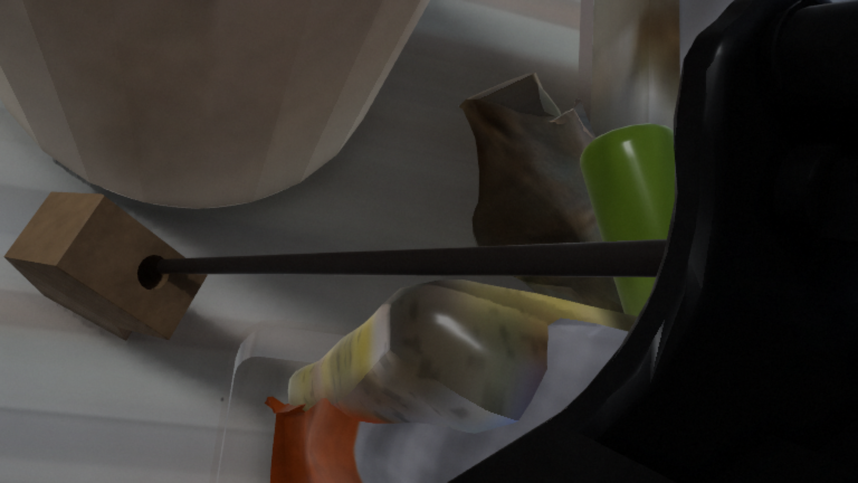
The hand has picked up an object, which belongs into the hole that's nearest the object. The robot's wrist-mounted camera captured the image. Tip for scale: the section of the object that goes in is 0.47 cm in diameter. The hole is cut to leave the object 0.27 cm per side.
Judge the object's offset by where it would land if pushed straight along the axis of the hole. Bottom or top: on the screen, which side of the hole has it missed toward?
top
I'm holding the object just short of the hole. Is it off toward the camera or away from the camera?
It's off away from the camera.
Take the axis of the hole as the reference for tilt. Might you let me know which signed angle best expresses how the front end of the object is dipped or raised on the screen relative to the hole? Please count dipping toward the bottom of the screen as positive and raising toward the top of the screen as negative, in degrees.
+5°
